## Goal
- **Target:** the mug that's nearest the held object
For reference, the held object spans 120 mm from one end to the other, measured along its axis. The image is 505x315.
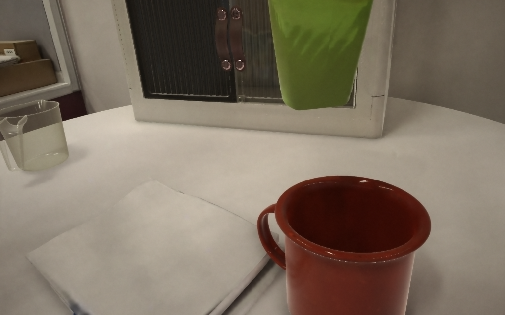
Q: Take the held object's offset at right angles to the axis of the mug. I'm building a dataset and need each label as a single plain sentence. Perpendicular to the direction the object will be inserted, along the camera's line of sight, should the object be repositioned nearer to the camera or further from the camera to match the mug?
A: It should be repositioned further from the camera.

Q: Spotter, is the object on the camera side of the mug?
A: Yes

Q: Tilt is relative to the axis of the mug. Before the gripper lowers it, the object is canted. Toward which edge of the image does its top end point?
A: Right

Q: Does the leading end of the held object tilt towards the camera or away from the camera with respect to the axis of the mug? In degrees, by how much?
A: Away, 15 deg
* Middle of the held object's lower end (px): (315, 96)
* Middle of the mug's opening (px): (349, 208)
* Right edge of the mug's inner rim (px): (422, 212)
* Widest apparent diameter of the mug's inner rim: 142 px
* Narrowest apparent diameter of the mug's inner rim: 73 px
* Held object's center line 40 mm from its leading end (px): (319, 13)
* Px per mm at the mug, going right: 1.7
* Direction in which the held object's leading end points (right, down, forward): [0.07, 0.77, 0.64]
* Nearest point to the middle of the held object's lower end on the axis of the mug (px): (356, 88)
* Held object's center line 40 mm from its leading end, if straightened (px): (316, 9)
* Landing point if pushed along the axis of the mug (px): (313, 221)
